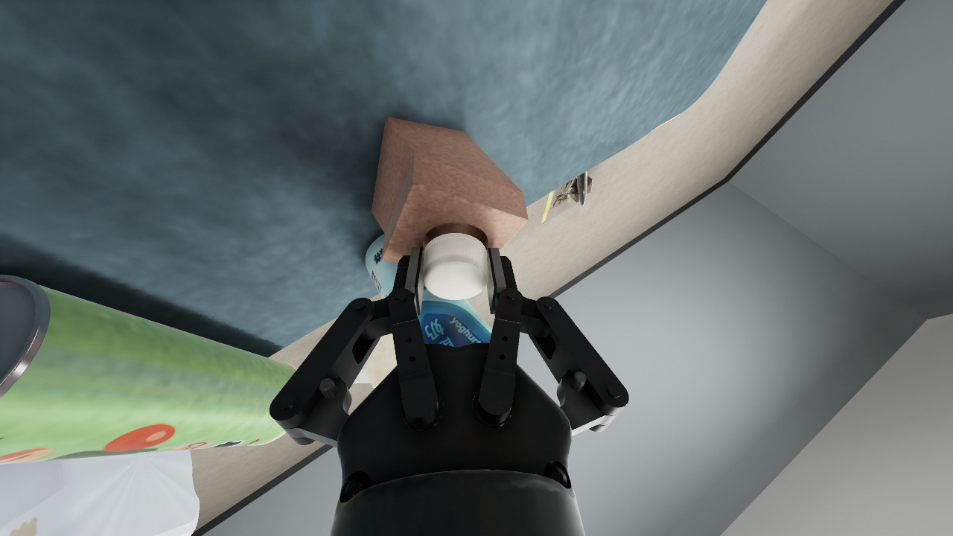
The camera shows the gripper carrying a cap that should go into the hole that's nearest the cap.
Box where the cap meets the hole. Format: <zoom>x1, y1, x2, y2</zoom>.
<zoom>400, 210, 510, 320</zoom>
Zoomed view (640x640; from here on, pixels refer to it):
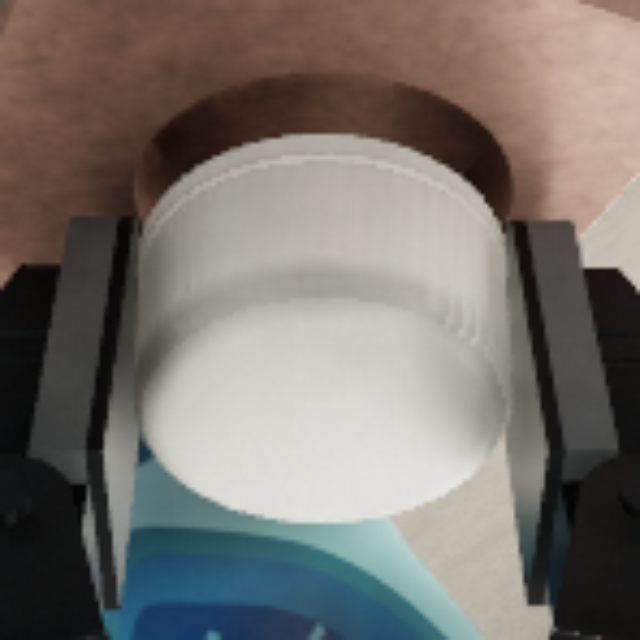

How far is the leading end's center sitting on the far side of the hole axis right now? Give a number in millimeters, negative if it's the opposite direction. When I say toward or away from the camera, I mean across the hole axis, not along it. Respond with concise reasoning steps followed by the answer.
Leading end at (323, 268), hole at (325, 199)
Gap along the axis ≈ 6.1 mm
Pushed straight in, it lands at (322, 223)
Its miss has a component of 24.5 px to the far side
Scale that way ≈ 5.5 px/mm
Offset = 24.5 / 5.5 = 4.5 mm
Answer: 4.5

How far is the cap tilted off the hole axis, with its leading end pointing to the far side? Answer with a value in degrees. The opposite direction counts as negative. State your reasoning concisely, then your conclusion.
Leading end at (323, 268)
20 mm back along its center line: (324, 412)
If it were straight, that would be at (325, 427)
The difference has a component of 13.2 px to the near side
At about 4.93 px/mm, that's 13.2 / 4.93 = 2.7 mm
Its rear end leans asin(2.7 / 20) = 8° that way, so its leading end points to the far side
Answer: 8

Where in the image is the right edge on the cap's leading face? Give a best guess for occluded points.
(506, 267)

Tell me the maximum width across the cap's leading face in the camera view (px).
369 px

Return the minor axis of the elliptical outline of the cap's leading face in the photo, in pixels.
251 px

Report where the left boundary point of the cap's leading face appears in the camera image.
(137, 270)

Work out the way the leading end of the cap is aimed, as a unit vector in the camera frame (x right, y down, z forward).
[-0.05, -0.76, 0.65]

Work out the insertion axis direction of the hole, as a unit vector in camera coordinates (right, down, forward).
[-0.05, -0.84, 0.54]

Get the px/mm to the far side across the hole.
5.6

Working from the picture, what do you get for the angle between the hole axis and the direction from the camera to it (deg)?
53°

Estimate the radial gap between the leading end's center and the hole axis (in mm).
4.5 mm
